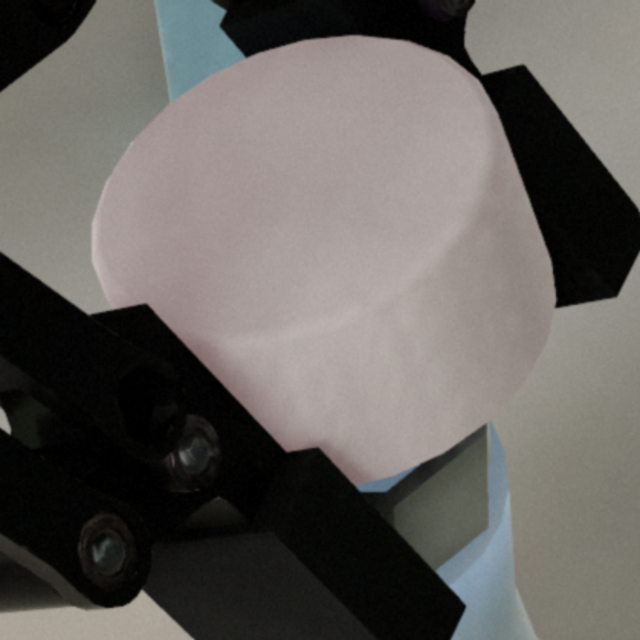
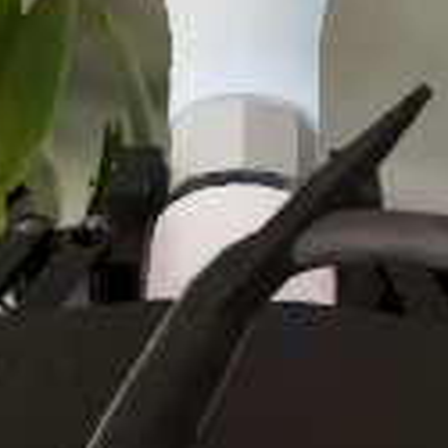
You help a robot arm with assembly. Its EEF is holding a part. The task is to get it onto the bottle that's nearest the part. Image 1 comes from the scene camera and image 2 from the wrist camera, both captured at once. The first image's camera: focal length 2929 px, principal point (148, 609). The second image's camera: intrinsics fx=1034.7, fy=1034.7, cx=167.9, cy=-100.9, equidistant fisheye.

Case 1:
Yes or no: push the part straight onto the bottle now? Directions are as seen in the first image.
No. Tilt the part's back end 13 degrees right and 7 degrees towards the camera, pivoting on its leading end. Move the part 2 mm left. Then slide it straight on.

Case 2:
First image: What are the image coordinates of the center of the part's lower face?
(355, 330)

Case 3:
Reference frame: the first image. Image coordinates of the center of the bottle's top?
(334, 381)

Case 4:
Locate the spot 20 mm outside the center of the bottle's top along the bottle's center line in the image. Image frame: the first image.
(318, 210)

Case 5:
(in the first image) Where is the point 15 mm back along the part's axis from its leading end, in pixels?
(293, 188)

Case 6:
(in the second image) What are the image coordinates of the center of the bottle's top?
(242, 199)

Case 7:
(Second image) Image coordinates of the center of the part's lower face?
(243, 241)

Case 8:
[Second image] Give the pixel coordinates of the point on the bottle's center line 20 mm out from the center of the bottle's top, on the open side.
(239, 311)

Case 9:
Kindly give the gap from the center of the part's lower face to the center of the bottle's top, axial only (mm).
7 mm

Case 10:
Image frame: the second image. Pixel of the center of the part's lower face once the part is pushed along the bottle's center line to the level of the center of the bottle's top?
(244, 203)

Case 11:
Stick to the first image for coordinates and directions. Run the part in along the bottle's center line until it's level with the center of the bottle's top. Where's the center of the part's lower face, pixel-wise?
(360, 387)
